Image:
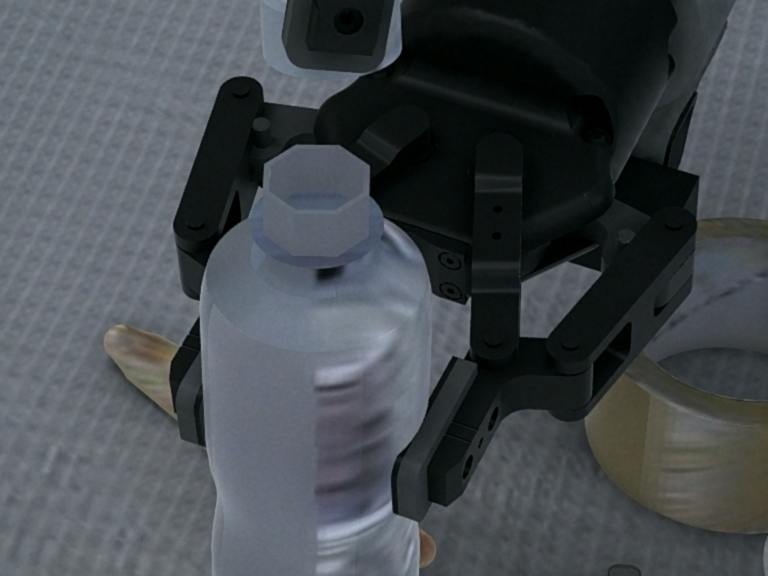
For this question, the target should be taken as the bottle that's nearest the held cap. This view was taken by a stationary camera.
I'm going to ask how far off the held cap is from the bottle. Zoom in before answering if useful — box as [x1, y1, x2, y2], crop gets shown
[200, 0, 540, 340]
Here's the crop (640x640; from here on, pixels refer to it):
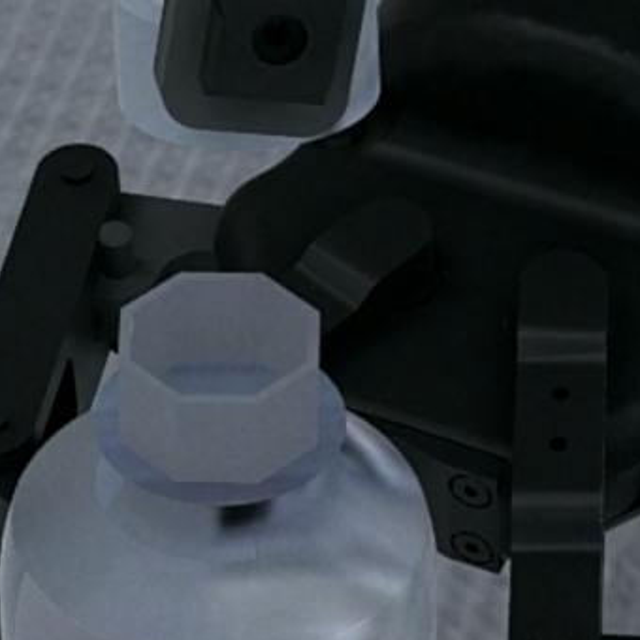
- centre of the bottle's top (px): (219, 335)
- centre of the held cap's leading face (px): (249, 93)
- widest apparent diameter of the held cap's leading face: 261 px
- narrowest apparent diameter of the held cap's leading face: 111 px
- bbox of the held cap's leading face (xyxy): [118, 38, 379, 150]
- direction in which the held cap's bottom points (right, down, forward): [0.04, 0.86, 0.50]
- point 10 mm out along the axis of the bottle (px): (219, 272)
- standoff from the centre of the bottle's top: 26 mm
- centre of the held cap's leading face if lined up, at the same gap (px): (220, 165)
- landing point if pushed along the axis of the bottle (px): (248, 262)

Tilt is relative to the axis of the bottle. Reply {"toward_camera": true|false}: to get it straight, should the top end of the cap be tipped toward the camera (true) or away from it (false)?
{"toward_camera": true}

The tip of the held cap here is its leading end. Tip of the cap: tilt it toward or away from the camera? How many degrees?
Away, 13°

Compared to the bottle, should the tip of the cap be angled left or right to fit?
Left.

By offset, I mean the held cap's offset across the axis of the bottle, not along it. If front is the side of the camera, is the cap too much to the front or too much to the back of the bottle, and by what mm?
Too much to the back, 14 mm.

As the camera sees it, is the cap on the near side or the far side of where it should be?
the far side

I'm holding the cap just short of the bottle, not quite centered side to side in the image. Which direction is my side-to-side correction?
Leftward.

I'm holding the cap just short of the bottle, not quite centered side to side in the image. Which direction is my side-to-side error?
Rightward.
